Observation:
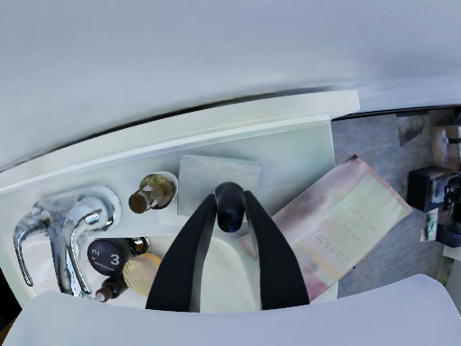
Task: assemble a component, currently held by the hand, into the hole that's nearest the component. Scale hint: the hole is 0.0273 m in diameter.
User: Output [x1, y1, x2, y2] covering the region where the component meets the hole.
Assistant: [180, 150, 280, 250]
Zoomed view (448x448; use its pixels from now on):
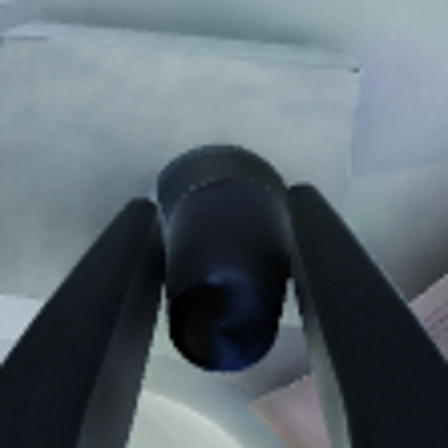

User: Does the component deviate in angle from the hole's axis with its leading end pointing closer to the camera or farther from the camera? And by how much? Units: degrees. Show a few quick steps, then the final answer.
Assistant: If it were straight, the component would be seen about 16° from end-on
It's seen about 23° from end-on
Its rear end leans 23 - 16 = 7° farther from the camera, so its leading end points closer to the camera
Answer: 7° closer

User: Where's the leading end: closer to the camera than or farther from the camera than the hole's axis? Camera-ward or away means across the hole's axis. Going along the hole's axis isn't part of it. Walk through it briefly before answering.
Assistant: Leading end at (230, 235), hole at (219, 216)
Gap along the axis ≈ 5.6 mm
Pushed straight in, it lands at (230, 226)
Its miss has a component of 9.8 px farther from the camera
Scale that way ≈ 5.17 px/mm
Offset = 9.8 / 5.17 = 1.9 mm
Answer: Farther
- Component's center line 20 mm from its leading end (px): (226, 283)
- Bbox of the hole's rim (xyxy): [146, 144, 292, 285]
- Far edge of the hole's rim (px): (213, 285)
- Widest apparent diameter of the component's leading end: 126 px
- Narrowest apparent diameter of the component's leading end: 115 px
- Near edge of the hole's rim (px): (225, 144)
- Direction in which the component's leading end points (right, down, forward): [0.04, -0.27, 0.96]
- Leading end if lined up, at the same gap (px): (218, 224)
